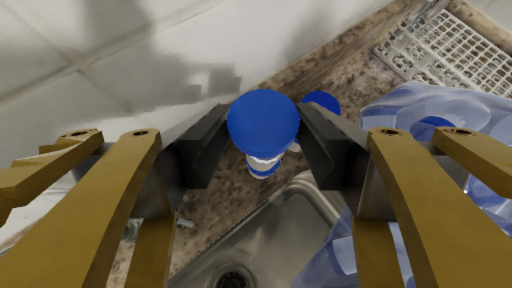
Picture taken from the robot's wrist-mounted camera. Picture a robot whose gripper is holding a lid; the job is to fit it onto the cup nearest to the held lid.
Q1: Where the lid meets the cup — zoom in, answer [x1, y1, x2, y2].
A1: [190, 50, 360, 220]
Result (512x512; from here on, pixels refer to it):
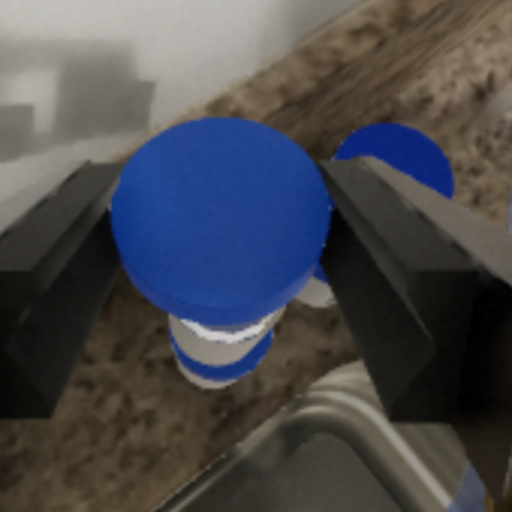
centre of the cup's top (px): (226, 282)
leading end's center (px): (219, 228)
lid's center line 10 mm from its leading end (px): (219, 204)
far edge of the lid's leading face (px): (241, 145)
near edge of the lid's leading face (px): (193, 322)
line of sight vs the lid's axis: 29°
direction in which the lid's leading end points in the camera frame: [0.03, 0.40, 0.92]
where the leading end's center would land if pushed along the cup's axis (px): (202, 313)
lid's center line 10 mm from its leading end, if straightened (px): (223, 208)
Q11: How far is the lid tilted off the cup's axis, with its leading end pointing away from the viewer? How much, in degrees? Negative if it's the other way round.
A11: -4
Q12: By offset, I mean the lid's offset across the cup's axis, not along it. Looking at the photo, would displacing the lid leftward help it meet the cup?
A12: No
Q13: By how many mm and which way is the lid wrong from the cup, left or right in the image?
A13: 5.5 mm left
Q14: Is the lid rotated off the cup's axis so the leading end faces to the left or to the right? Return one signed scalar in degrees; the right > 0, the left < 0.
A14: 6
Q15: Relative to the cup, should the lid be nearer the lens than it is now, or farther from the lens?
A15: Farther
